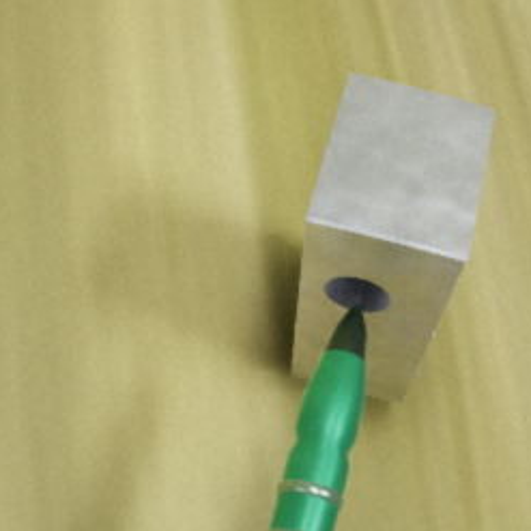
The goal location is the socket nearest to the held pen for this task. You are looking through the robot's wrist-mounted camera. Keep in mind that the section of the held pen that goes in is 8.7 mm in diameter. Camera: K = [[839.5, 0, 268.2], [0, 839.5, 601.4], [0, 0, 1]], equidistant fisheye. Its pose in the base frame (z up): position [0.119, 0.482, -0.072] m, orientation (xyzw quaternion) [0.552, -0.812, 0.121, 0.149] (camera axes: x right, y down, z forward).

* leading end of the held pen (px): [356, 308]
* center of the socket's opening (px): [357, 295]
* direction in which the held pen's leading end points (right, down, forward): [0.24, -0.96, 0.14]
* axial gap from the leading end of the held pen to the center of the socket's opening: 4 mm
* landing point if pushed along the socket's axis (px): [362, 284]
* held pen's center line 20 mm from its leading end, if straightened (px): [326, 430]
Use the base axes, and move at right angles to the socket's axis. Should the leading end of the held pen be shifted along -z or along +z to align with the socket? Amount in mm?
4 mm -z
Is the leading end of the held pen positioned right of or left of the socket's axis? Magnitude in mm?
0 mm
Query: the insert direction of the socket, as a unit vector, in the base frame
[0.79, -0.61, 0.00]
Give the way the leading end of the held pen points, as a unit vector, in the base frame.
[0.79, -0.61, -0.01]
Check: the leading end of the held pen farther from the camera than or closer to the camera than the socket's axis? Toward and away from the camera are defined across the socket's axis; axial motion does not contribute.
closer
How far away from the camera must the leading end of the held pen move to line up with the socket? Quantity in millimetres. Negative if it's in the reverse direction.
4
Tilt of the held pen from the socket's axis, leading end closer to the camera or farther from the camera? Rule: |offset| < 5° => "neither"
neither
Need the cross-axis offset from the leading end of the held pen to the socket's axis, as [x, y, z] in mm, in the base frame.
[-0.6, -0.8, -3.7]
